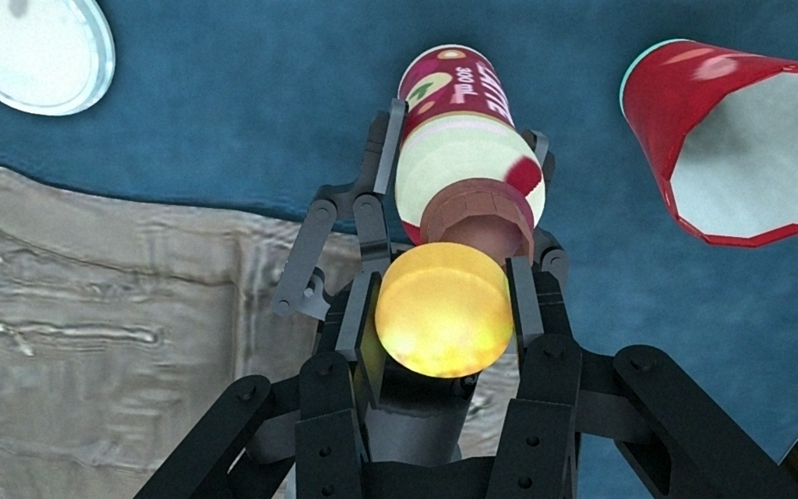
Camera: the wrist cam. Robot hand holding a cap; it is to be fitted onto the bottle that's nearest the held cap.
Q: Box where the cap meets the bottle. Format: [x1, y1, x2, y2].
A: [340, 150, 610, 420]
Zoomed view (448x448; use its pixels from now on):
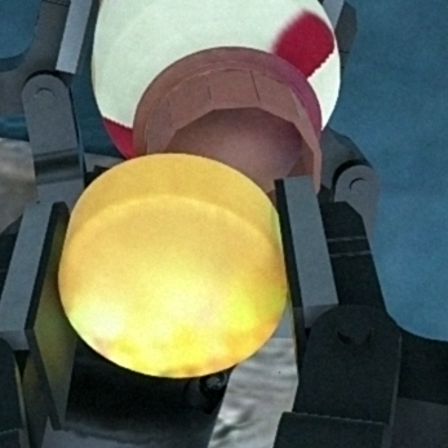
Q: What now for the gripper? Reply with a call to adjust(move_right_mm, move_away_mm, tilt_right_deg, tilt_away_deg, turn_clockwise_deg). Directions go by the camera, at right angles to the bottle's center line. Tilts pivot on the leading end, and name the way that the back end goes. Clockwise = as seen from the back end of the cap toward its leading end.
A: adjust(12.3, -2.4, 4, 2, 0)
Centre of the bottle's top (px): [235, 177]
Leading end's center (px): [176, 238]
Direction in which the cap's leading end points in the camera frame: [0.09, -0.52, 0.85]
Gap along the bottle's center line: 13.6 mm
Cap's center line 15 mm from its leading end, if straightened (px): [180, 291]
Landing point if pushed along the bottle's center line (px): [172, 196]
